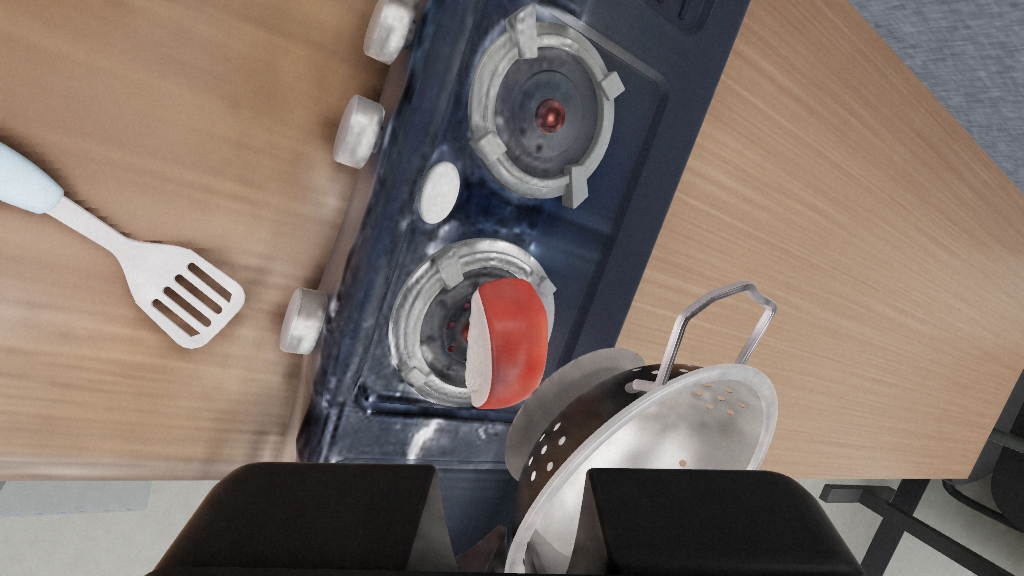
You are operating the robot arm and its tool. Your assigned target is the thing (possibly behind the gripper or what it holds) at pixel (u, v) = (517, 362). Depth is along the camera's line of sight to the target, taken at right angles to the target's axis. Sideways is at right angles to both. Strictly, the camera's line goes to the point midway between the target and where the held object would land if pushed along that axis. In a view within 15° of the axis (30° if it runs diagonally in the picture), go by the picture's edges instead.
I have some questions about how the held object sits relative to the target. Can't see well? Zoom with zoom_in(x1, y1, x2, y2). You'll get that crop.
zoom_in(390, 260, 690, 560)
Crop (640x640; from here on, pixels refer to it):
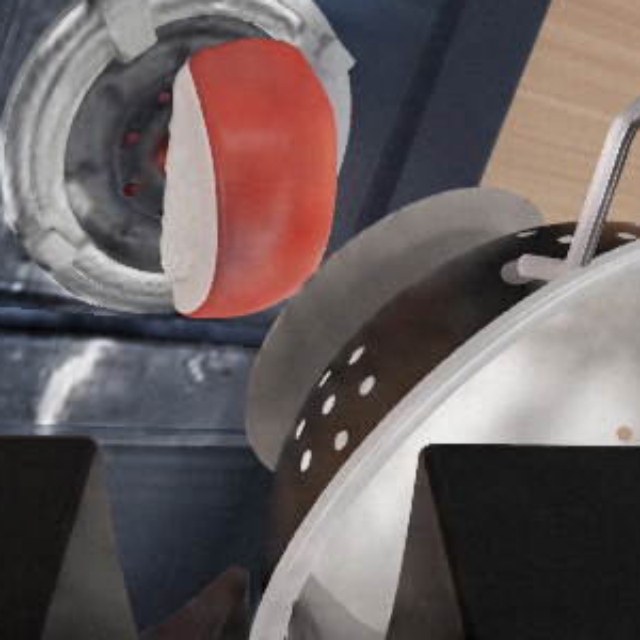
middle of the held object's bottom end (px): [406, 340]
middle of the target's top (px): [272, 218]
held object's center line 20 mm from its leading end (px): [483, 428]
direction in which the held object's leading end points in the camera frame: [-0.47, -0.47, 0.75]
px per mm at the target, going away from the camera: 4.1
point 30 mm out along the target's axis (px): [357, 291]
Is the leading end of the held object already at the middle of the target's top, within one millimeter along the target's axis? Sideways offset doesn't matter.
no
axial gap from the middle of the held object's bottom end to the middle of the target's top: 40 mm
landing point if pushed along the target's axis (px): [287, 236]
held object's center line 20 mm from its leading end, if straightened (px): [484, 407]
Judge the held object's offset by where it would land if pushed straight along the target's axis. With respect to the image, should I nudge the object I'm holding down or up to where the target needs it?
up
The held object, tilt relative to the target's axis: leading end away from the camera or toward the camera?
toward
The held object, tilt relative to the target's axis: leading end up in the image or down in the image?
up
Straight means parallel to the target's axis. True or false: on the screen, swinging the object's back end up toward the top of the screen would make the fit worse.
False
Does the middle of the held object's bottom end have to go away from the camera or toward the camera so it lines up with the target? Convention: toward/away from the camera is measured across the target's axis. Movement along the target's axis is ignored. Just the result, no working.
toward
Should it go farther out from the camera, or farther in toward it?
Farther in toward the camera, 6 mm.
